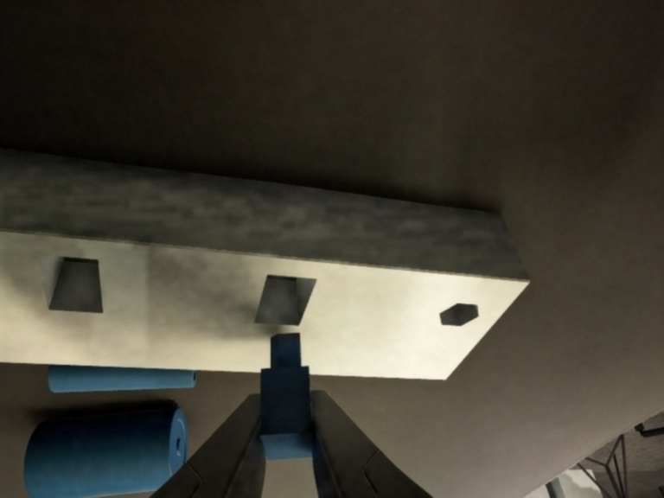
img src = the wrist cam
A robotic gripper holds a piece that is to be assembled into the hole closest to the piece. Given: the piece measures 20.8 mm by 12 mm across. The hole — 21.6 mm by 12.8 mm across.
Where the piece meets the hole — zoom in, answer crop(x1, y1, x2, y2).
crop(170, 258, 410, 498)
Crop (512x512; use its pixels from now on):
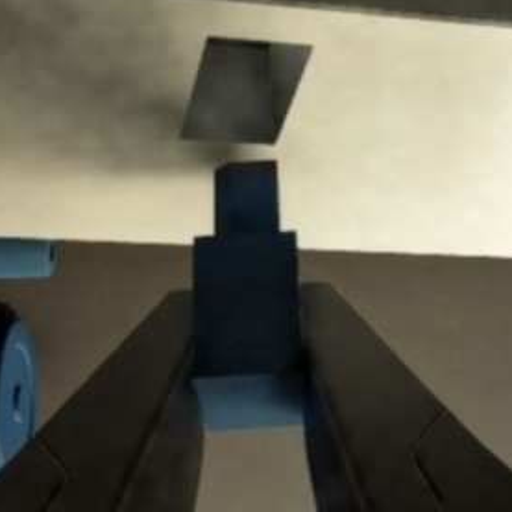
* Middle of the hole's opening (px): (243, 94)
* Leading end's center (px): (248, 190)
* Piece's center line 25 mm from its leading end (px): (252, 387)
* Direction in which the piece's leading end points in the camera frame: [-0.07, -0.80, 0.59]
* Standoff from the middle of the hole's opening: 6.2 mm
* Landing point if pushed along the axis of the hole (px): (246, 150)
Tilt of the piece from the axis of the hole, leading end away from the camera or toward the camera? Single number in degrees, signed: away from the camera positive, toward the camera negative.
-5
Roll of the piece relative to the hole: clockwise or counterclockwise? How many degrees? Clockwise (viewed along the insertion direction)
Counterclockwise, 15°
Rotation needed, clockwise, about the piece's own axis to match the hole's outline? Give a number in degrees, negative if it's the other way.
15
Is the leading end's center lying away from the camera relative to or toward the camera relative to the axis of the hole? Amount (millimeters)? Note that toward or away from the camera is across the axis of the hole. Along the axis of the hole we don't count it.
Away, 12.8 mm
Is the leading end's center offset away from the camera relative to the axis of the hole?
Yes
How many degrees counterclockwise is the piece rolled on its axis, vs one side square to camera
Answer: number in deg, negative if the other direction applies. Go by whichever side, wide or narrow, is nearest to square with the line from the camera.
3
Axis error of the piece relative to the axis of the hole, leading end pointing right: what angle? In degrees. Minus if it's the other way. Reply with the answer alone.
1
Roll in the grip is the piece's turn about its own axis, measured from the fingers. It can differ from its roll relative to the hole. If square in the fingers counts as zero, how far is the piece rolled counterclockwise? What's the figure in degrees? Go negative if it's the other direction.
1
